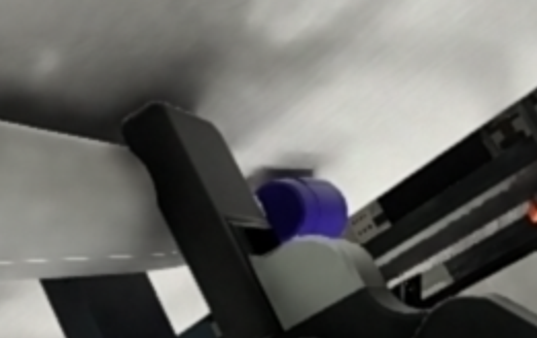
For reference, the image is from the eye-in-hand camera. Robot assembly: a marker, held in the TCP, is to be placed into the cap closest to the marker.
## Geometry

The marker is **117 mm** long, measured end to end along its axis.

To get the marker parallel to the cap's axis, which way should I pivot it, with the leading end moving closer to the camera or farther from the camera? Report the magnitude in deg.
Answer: 1° closer
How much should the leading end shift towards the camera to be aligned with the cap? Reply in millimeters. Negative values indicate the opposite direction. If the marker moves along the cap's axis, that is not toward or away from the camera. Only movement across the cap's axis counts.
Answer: -2.7
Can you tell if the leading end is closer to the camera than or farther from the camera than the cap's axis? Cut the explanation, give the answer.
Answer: Closer
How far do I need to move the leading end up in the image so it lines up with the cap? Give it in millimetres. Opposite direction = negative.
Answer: 2.2
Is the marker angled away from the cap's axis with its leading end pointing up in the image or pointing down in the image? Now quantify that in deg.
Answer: 1° down
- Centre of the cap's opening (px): (276, 211)
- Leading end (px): (262, 221)
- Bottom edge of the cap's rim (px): (275, 238)
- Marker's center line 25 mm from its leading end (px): (213, 218)
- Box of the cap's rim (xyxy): [251, 184, 301, 238]
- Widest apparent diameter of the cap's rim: 54 px
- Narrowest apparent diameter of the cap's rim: 50 px
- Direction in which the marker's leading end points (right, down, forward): [0.38, -0.01, 0.92]
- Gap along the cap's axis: 15.0 mm
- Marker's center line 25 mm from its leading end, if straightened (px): (212, 220)
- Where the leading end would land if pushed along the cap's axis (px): (286, 221)
